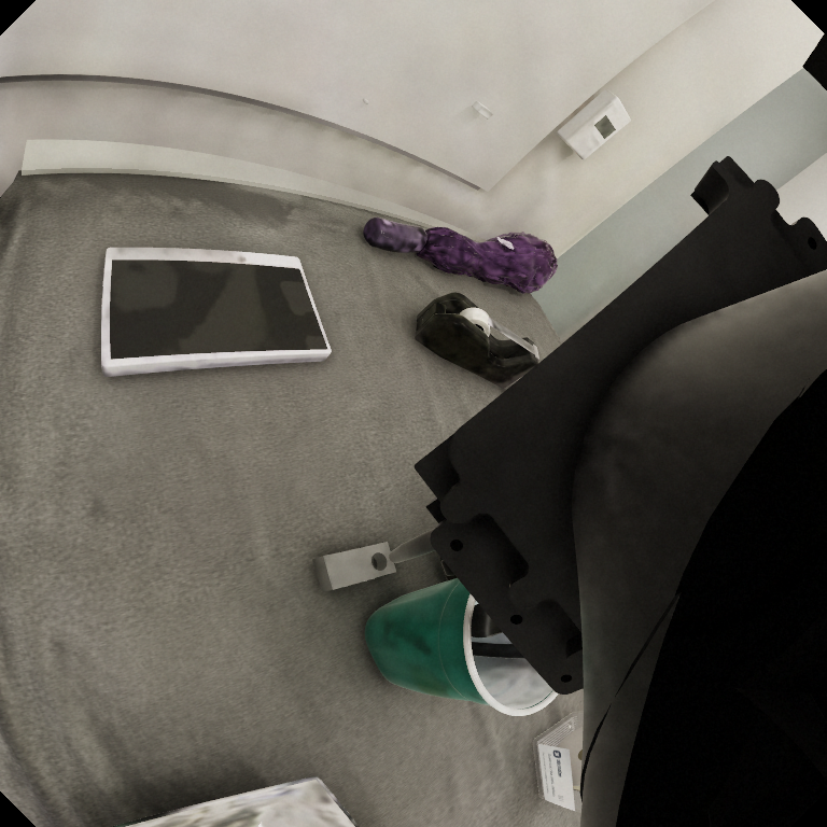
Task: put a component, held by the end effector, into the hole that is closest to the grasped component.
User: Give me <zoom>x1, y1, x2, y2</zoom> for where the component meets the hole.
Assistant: <zoom>350, 510, 460, 620</zoom>
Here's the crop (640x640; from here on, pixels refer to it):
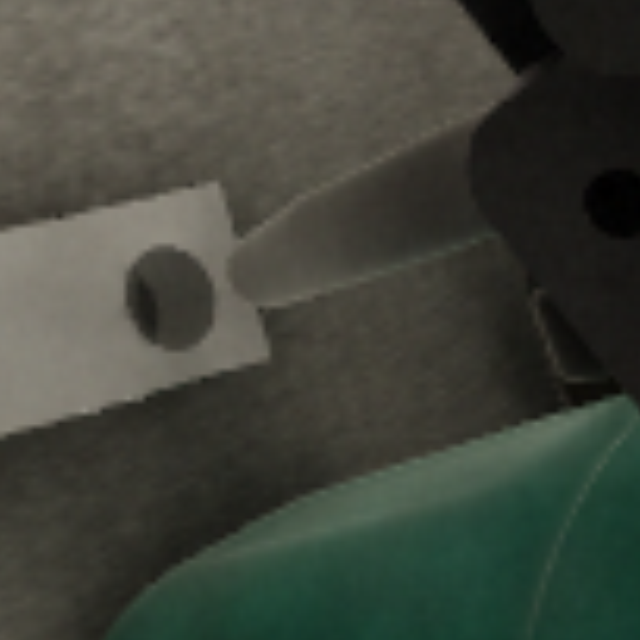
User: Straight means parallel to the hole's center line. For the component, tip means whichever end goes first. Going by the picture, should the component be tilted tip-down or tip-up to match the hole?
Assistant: tip-up
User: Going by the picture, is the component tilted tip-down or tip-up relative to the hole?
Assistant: tip-down
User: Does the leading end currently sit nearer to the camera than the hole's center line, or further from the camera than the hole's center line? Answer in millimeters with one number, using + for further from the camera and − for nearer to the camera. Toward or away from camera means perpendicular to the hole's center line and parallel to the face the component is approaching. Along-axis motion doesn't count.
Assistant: +3
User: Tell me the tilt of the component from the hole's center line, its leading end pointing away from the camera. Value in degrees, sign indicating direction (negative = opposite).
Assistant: +7.4
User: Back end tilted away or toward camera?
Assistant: toward
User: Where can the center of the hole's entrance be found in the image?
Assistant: [171, 298]
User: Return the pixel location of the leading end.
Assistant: [256, 273]
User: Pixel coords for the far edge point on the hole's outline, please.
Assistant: [214, 286]
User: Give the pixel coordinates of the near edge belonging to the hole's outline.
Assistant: [126, 310]
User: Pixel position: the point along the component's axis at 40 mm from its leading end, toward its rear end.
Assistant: [417, 201]
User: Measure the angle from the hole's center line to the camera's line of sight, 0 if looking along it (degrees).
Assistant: 32.6 degrees
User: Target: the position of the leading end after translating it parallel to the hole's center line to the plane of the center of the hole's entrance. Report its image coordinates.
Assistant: [191, 291]
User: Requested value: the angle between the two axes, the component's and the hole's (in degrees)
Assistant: 8.3 degrees
